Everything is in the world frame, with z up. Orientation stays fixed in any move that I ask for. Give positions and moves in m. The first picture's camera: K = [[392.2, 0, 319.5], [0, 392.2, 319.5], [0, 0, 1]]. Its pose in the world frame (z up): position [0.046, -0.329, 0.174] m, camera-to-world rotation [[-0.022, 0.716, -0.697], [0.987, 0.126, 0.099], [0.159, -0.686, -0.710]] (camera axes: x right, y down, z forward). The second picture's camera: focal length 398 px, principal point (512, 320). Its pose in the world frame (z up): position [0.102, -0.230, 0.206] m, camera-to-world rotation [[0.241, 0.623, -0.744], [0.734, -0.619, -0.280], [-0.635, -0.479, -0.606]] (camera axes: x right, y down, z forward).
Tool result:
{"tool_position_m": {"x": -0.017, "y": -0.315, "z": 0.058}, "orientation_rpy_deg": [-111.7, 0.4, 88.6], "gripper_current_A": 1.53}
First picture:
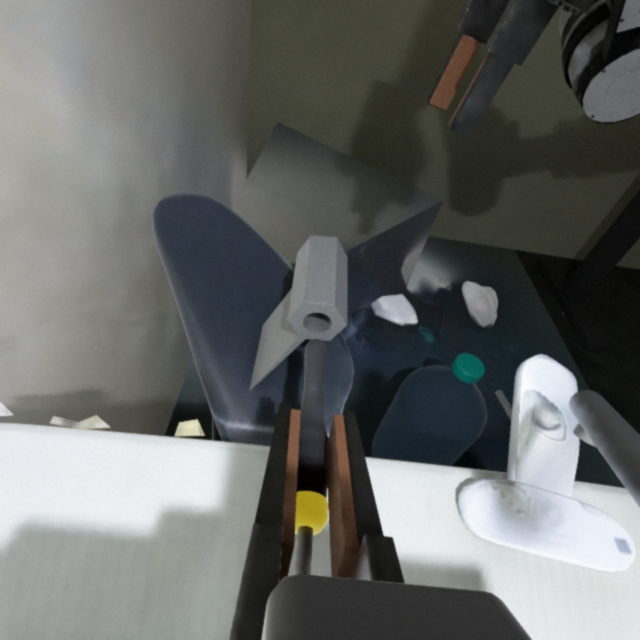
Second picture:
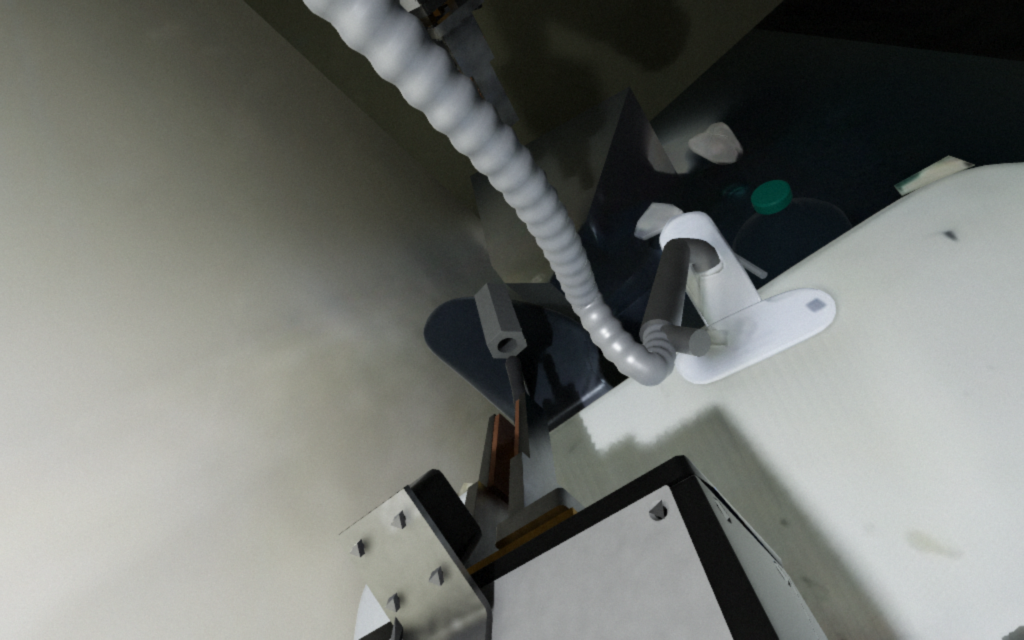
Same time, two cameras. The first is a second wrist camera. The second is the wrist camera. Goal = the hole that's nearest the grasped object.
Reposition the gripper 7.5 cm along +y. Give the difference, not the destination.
{"x": 0.000, "y": 0.075, "z": 0.000}
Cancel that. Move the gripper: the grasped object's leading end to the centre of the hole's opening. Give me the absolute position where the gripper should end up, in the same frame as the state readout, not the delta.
{"x": -0.029, "y": -0.315, "z": 0.058}
